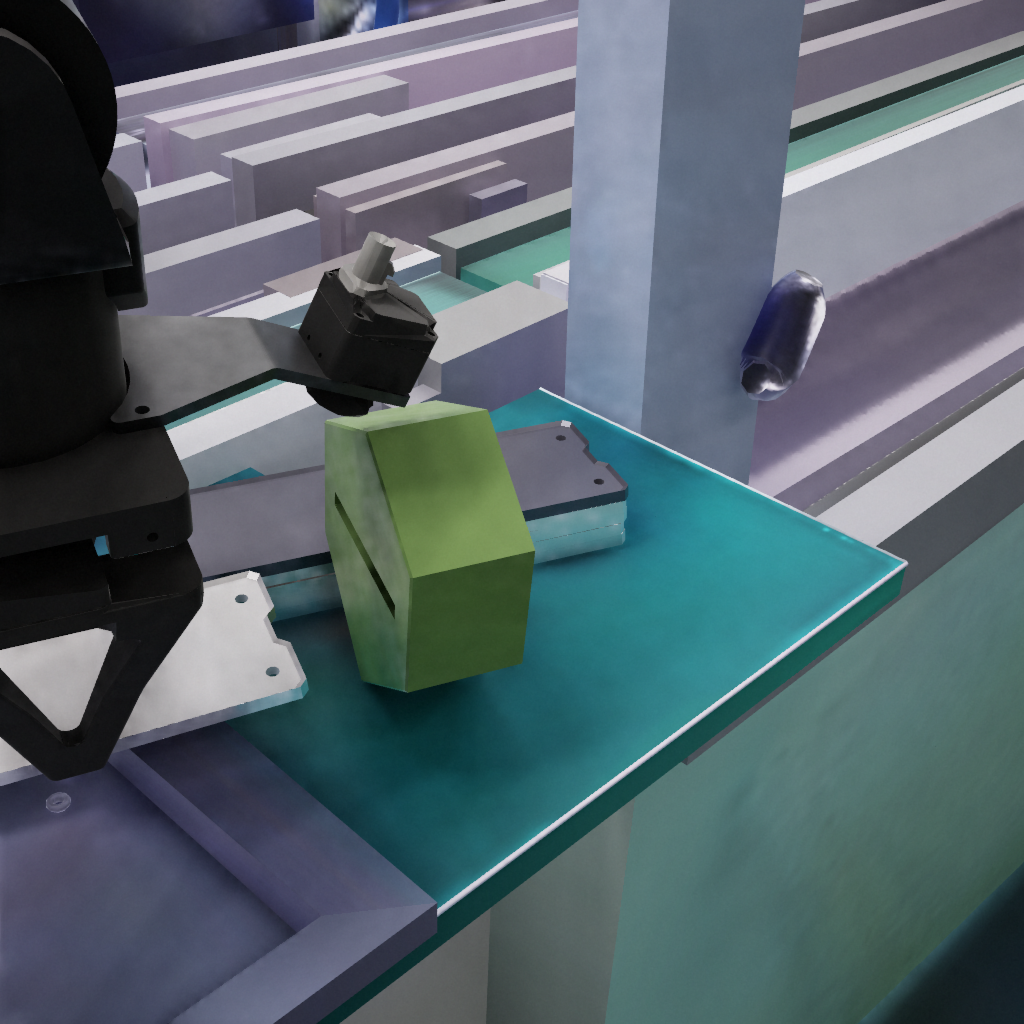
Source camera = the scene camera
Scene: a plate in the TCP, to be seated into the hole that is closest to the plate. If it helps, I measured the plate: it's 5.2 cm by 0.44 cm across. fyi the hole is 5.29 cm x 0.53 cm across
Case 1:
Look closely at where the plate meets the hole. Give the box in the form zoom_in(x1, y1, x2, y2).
zoom_in(0, 380, 610, 990)
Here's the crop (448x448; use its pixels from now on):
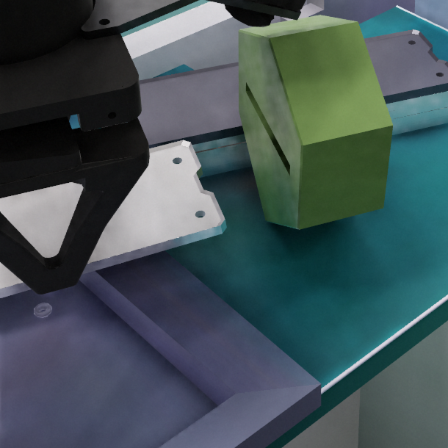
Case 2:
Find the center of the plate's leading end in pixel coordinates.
(208,182)
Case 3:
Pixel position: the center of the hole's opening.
(266,126)
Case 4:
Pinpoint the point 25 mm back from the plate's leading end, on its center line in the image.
(146,199)
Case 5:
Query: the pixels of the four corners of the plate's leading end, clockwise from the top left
(190,139), (226,221), (227,229), (190,147)
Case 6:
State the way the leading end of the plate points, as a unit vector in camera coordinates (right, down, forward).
[0.91, -0.24, 0.33]
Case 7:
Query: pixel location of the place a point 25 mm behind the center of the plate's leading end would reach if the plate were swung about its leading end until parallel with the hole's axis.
(145,197)
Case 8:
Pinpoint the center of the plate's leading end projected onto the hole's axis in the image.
(208,139)
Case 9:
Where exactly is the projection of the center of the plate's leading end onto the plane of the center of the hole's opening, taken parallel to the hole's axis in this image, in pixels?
(265,169)
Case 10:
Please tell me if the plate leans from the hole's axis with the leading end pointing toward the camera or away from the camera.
toward
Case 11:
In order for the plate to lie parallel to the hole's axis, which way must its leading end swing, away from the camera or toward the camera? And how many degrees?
2 degrees away
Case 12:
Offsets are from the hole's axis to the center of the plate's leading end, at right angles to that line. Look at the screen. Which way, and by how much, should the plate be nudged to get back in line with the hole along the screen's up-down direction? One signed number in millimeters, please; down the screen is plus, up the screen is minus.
-16.5 mm
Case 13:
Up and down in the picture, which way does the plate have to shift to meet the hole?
Up
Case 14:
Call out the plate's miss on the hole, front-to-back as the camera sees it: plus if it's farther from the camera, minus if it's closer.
+17.8 mm
